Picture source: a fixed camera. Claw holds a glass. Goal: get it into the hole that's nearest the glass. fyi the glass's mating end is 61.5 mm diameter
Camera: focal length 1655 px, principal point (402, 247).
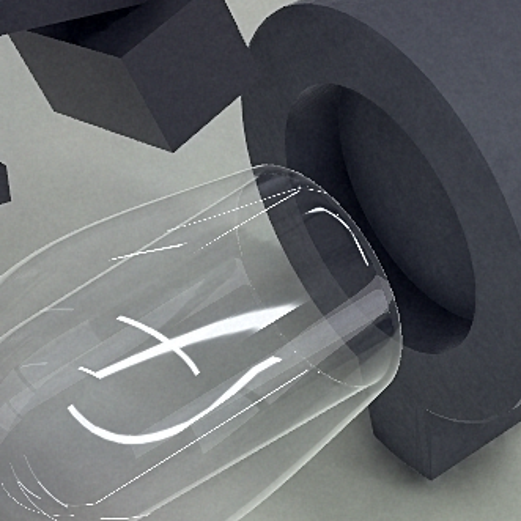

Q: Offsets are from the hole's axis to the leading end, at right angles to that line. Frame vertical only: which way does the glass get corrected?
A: Toward the top

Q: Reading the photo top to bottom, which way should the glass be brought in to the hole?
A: Toward the top

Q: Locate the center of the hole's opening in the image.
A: (375, 221)

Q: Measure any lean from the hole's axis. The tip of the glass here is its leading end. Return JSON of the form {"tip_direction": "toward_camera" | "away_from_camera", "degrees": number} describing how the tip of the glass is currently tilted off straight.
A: {"tip_direction": "away_from_camera", "degrees": 5}

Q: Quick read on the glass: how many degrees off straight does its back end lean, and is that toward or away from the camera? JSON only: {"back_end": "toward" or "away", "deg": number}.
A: {"back_end": "toward", "deg": 5}

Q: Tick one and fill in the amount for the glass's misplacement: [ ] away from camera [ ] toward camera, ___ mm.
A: Away from camera, 3.8 mm

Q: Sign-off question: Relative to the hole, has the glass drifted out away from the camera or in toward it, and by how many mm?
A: Out away from the camera, 3.8 mm

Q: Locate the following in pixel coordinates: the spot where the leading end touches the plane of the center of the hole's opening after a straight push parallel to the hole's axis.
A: (379, 244)

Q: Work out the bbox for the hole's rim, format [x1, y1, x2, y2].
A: [285, 83, 475, 354]

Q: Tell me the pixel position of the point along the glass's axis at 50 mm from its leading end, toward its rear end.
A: (133, 389)

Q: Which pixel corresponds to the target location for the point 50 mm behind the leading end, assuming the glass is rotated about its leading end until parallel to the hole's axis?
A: (124, 387)

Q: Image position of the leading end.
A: (314, 280)

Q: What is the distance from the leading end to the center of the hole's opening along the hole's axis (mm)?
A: 18.5 mm

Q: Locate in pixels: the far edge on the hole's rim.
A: (319, 254)

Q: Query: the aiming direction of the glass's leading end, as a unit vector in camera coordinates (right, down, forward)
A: [0.72, -0.44, 0.54]

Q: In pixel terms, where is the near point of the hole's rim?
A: (441, 183)

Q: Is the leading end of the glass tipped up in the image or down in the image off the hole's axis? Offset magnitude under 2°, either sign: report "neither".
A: neither
